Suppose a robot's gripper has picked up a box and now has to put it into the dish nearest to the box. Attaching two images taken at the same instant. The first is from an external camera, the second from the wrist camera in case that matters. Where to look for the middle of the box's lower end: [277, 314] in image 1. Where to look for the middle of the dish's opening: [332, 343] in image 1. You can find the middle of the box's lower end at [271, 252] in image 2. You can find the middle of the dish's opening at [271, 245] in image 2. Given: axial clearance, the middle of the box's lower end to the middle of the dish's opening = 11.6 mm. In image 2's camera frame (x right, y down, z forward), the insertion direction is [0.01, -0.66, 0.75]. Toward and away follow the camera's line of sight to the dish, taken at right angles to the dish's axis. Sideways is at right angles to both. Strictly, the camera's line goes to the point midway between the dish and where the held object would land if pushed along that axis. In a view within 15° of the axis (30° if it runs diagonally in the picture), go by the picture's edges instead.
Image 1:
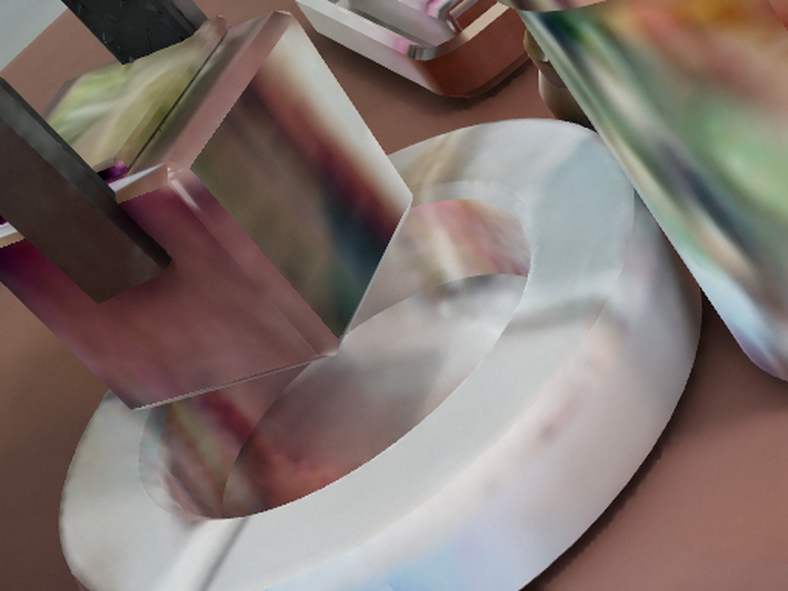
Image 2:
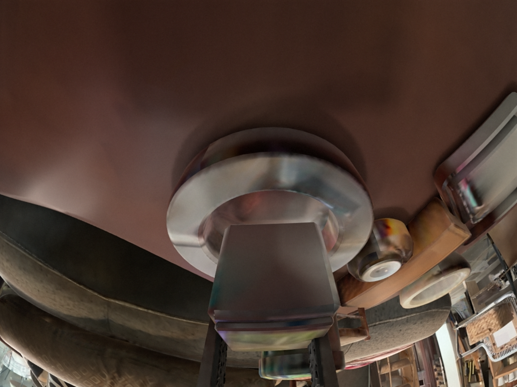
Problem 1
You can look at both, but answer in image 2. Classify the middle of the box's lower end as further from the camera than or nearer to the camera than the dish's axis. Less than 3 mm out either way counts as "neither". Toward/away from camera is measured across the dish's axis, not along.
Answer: nearer
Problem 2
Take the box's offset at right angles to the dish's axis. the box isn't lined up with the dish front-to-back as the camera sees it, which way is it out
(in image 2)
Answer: forward, toward the camera
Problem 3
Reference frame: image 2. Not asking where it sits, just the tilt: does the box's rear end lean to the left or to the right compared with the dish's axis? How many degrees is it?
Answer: 1° right
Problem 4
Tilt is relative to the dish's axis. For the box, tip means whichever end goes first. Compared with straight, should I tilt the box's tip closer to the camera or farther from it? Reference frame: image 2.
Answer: Closer to the camera.
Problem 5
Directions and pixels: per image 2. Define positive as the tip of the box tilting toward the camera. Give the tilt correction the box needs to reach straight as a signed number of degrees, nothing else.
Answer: 2
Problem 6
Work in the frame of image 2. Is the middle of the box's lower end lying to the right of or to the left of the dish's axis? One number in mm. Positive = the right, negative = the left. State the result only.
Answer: -0.2
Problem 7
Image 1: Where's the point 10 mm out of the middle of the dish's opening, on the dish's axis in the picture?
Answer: [308, 312]
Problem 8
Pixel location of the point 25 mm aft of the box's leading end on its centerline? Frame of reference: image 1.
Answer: [213, 235]
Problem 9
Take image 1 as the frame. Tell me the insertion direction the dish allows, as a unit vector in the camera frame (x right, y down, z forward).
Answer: [0.54, 0.71, 0.45]
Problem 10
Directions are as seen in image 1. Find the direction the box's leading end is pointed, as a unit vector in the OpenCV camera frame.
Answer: [0.55, 0.72, 0.42]
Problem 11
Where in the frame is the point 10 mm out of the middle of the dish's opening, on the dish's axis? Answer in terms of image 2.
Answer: [271, 256]
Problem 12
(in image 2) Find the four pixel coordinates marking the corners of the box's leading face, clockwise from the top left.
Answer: [228, 223], [313, 219], [303, 272], [240, 275]
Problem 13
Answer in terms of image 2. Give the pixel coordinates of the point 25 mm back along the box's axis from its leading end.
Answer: [273, 284]
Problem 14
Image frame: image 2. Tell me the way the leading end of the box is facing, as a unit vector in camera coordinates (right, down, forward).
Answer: [-0.01, -0.64, 0.77]
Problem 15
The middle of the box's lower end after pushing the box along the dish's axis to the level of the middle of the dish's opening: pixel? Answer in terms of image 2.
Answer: [270, 238]
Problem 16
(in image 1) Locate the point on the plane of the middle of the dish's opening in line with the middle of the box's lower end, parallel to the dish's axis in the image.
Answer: [305, 350]
